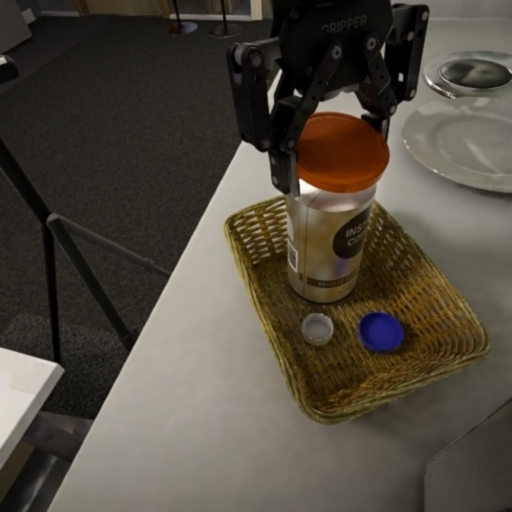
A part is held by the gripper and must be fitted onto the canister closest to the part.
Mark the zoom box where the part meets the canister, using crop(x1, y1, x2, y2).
crop(270, 120, 430, 280)
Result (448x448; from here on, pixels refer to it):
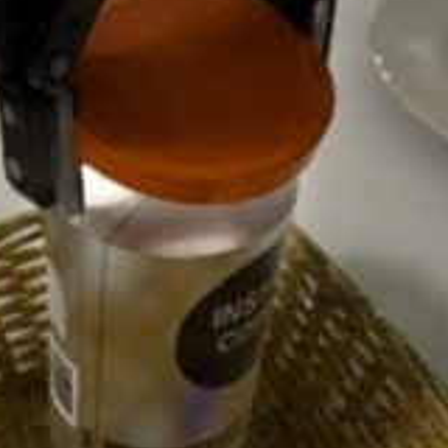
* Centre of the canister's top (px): (170, 172)
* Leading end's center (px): (180, 98)
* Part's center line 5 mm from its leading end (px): (184, 83)
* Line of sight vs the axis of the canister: 52°
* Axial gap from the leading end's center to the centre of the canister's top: 0.029 m
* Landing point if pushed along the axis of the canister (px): (171, 185)
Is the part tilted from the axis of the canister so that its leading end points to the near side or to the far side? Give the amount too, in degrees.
Far side, 7°
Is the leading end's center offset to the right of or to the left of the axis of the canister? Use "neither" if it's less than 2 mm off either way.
neither
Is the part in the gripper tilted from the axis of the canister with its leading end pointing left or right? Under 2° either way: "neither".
Left
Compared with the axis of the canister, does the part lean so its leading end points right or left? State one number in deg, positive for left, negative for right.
10
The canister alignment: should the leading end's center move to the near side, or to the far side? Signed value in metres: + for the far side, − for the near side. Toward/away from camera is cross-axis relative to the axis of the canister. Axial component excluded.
0.006
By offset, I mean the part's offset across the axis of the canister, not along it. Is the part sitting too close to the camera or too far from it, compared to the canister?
Too close
